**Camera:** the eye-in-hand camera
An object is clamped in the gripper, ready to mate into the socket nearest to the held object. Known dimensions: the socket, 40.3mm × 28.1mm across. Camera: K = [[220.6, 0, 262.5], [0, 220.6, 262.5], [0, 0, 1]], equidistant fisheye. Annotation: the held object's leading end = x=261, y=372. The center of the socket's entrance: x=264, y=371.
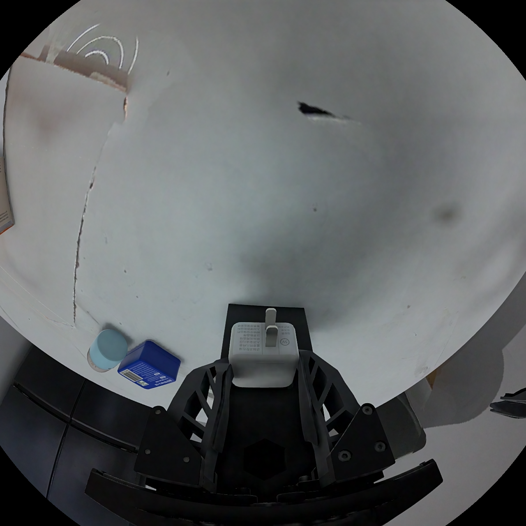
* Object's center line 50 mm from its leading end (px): x=264, y=323
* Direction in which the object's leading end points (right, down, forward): [-0.04, 0.86, 0.51]
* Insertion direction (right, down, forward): [-0.09, 0.84, 0.54]
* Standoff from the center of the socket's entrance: 4.3 mm
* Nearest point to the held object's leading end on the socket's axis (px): x=264, y=368
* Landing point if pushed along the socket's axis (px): x=261, y=375
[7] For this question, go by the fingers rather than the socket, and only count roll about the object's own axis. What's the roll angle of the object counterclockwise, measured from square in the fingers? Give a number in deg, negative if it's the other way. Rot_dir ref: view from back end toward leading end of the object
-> -0.7
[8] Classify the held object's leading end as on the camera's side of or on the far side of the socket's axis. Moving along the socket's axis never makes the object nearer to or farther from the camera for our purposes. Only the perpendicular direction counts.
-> Camera's side
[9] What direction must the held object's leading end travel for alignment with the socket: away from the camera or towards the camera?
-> Away
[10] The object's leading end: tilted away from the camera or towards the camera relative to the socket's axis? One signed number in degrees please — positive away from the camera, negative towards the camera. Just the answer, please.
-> -1.4
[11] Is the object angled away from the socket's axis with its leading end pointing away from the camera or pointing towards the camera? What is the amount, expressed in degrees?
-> Towards, 1.4°
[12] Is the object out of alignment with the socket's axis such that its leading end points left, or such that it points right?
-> Right
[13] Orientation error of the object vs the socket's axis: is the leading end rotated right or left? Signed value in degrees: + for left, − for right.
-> -3.3
